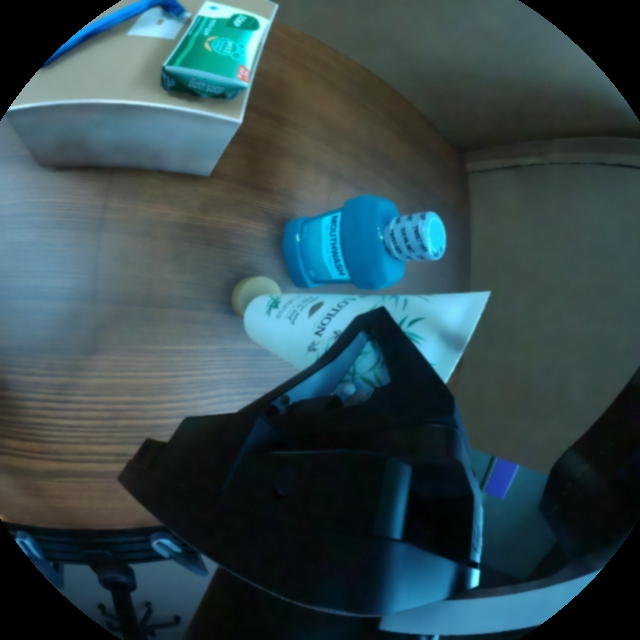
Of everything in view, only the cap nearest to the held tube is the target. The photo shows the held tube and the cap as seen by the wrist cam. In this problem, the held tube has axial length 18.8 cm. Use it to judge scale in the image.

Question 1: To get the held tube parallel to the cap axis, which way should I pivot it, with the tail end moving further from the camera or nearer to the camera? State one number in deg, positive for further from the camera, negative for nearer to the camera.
3.9

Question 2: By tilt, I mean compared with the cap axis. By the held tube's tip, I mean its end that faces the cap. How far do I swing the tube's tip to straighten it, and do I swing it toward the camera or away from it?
3.9°, toward the camera

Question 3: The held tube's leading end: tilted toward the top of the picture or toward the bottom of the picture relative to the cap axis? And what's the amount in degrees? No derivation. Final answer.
1.6° down

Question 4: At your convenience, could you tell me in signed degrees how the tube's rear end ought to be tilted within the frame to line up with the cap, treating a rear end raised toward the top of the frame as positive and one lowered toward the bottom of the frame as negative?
-1.6°

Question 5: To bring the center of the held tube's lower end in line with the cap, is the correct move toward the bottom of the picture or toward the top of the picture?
Up

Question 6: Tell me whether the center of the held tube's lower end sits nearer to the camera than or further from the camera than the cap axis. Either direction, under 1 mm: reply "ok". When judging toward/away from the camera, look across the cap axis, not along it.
Further

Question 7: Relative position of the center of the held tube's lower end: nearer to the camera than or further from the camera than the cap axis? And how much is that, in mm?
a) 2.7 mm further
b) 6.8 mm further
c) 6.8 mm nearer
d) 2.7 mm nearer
b

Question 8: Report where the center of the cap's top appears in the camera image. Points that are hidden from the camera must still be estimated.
(261, 300)

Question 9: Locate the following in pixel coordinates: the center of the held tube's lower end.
(267, 319)

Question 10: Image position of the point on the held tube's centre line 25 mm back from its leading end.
(278, 321)

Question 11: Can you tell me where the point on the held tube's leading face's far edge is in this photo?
(289, 323)

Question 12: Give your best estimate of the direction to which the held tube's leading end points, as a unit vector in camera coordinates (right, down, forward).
[-0.54, -0.08, 0.84]

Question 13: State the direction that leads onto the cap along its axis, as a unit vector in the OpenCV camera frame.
[-0.59, -0.11, 0.80]

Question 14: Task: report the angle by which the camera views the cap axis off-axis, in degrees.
23.8

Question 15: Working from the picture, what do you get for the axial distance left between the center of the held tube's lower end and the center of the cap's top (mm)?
7.5

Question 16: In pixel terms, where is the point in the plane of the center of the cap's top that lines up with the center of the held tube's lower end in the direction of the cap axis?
(264, 318)
